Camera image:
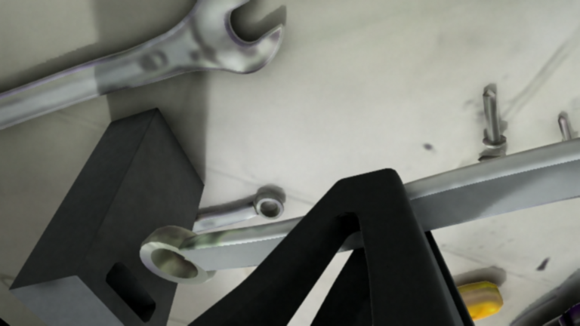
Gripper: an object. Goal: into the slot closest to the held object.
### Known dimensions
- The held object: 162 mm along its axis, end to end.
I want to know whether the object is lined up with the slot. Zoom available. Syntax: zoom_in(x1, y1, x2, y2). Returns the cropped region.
zoom_in(20, 16, 330, 326)
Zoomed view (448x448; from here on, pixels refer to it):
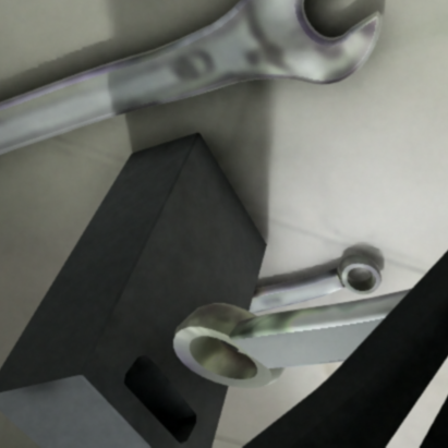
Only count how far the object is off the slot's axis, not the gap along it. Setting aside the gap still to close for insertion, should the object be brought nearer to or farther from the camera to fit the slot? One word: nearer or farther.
nearer
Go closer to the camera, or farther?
Closer.
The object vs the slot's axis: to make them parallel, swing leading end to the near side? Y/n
Yes
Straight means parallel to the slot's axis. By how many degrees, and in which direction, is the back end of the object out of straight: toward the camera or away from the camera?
16°, toward the camera
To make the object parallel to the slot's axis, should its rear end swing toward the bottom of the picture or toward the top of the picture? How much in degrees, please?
0°
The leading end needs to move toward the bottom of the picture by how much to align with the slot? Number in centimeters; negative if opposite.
0.81
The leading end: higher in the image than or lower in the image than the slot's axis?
Higher
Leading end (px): [193, 353]
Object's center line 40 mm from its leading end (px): [340, 321]
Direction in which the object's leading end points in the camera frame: [-0.83, 0.25, 0.49]
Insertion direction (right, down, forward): [-0.94, 0.24, 0.23]
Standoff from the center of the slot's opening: 0.73 cm
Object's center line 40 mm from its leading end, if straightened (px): [365, 315]
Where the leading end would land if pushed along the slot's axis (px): [163, 360]
